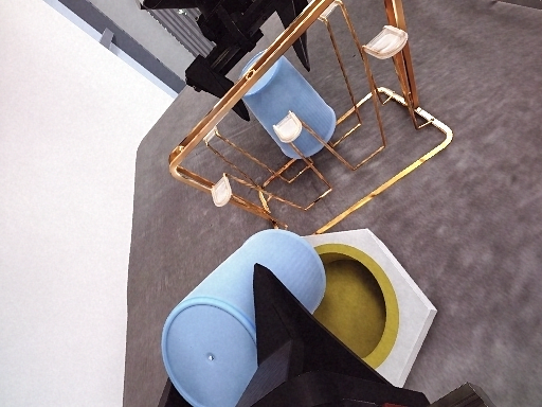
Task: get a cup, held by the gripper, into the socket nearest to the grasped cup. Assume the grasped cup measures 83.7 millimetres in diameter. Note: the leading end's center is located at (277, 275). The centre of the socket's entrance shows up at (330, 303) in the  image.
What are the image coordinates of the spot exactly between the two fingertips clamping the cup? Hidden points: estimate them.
(225, 302)

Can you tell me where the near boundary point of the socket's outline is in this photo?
(386, 314)

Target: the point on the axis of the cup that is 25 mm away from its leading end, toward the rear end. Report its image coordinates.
(268, 286)

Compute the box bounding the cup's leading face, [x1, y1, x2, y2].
[235, 228, 326, 321]

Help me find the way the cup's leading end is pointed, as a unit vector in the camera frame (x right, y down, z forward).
[0.31, -0.06, 0.95]

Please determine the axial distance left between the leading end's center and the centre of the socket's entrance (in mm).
29.4

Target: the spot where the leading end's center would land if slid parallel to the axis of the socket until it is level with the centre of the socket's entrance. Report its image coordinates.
(295, 279)

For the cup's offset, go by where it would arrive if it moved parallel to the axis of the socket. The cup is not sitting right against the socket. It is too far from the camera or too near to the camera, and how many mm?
Too far from the camera, by 38.4 mm.

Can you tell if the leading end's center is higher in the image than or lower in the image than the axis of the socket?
higher

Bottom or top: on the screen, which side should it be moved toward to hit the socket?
bottom

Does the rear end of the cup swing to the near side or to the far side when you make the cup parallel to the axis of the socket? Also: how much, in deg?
21° to the far side

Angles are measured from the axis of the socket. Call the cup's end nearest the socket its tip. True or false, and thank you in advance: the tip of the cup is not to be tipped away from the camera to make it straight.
True
